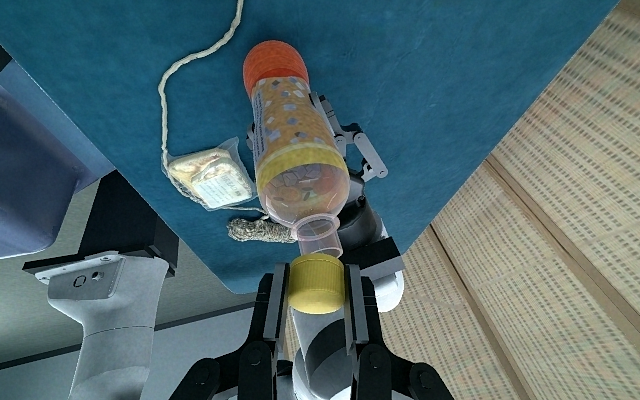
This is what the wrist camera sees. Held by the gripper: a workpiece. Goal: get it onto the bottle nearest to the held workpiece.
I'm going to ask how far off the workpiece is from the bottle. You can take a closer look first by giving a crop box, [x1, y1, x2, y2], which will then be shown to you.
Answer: [260, 210, 370, 320]
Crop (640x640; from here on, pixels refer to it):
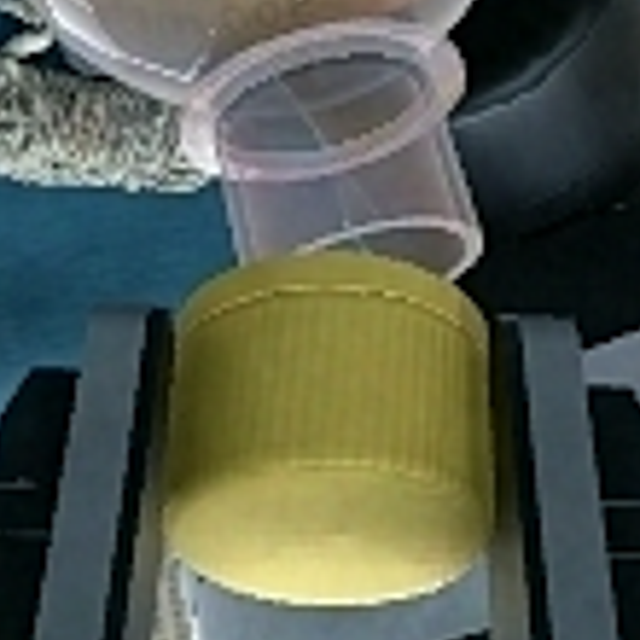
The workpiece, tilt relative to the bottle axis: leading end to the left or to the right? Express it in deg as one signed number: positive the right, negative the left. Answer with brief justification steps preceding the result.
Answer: Leading end at (331, 339)
20 mm back along its center line: (326, 541)
If it were straight, that would be at (384, 548)
The difference has a component of 53.3 px to the left
At about 11.16 px/mm, that's 53.3 / 11.16 = 4.8 mm
Its rear end leans asin(4.8 / 20) = 14° that way, so its leading end points to the right
So: 14
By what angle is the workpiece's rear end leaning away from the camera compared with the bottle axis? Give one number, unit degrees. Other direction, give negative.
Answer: -14
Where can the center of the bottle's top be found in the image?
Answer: (366, 274)
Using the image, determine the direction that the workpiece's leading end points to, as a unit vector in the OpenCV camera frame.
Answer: [0.02, -0.69, 0.72]
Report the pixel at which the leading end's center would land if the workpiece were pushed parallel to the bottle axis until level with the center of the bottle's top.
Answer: (316, 276)
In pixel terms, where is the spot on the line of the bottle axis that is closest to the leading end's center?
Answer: (383, 336)
